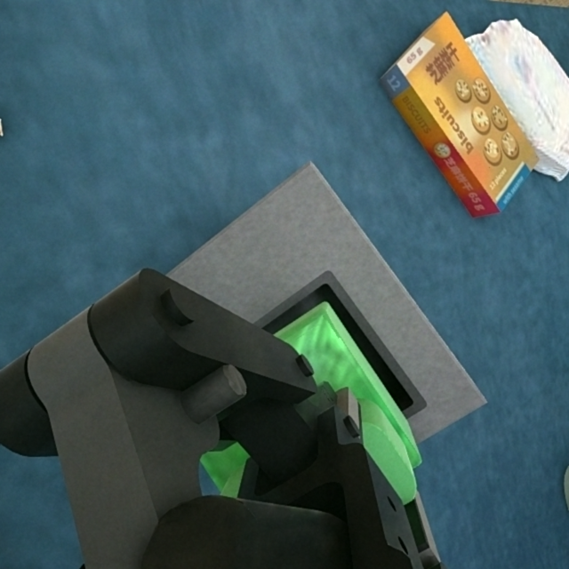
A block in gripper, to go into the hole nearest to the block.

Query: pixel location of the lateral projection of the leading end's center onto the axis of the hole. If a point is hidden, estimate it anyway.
(303, 393)

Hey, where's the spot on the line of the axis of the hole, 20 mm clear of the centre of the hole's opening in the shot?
(299, 402)

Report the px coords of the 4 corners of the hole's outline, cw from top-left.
(204, 368), (326, 281), (415, 403), (287, 482)

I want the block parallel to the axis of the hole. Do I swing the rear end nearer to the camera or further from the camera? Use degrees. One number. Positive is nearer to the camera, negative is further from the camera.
-4.4

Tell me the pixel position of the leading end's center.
(301, 402)

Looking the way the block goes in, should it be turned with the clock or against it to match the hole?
Against it

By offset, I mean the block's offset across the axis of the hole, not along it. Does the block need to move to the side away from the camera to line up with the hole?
No

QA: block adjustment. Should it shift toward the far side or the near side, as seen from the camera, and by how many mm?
Near side, 4 mm

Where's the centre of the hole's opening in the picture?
(306, 385)

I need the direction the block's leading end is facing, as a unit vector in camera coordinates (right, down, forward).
[0.13, -0.06, 0.99]

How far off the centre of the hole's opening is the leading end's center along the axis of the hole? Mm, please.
10 mm

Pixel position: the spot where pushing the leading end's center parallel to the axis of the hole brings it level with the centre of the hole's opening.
(304, 394)
